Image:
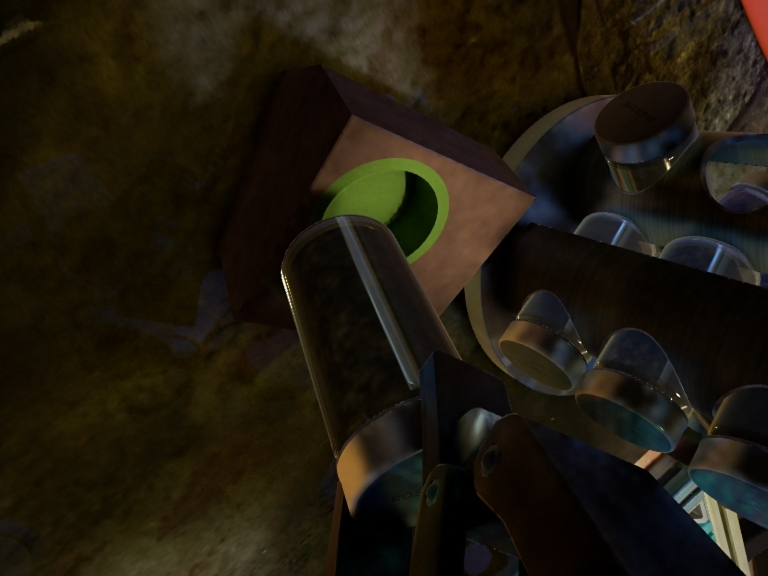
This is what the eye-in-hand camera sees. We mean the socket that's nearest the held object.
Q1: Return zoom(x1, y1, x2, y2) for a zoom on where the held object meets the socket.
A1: zoom(160, 70, 630, 540)
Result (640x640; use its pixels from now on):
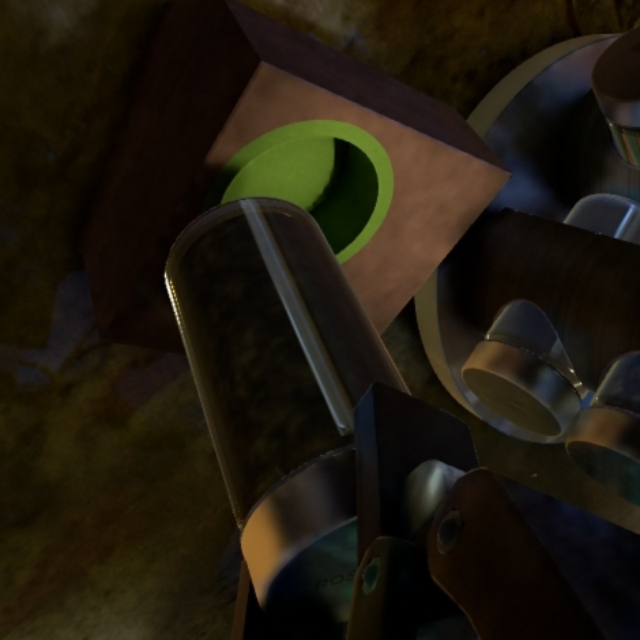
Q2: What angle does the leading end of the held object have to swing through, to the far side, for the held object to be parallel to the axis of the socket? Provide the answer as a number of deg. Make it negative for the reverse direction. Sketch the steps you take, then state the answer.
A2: Leading end at (243, 258)
50 mm back along its center line: (303, 399)
If it were straight, that would be at (304, 400)
The difference has a component of 2.0 px to the near side
At about 2.54 px/mm, that's 2.0 / 2.54 = 0.8 mm
Its back end leans asin(0.8 / 50) = 1° that way, so its leading end points to the far side
So: -1
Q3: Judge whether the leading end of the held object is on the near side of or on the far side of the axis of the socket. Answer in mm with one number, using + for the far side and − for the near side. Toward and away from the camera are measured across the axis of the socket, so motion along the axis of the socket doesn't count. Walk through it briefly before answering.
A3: Leading end at (243, 258), socket at (300, 209)
Gap along the axis ≈ 17.7 mm
Pushed straight in, it lands at (226, 217)
Its miss has a component of 24.4 px to the near side
Scale that way ≈ 2.61 px/mm
Offset = 24.4 / 2.61 = 9.3 mm
So: -9.3
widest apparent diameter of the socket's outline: 170 px
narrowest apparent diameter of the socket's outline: 125 px
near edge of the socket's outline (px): (273, 146)
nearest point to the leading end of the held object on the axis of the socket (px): (320, 247)
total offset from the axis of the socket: 22.2 mm
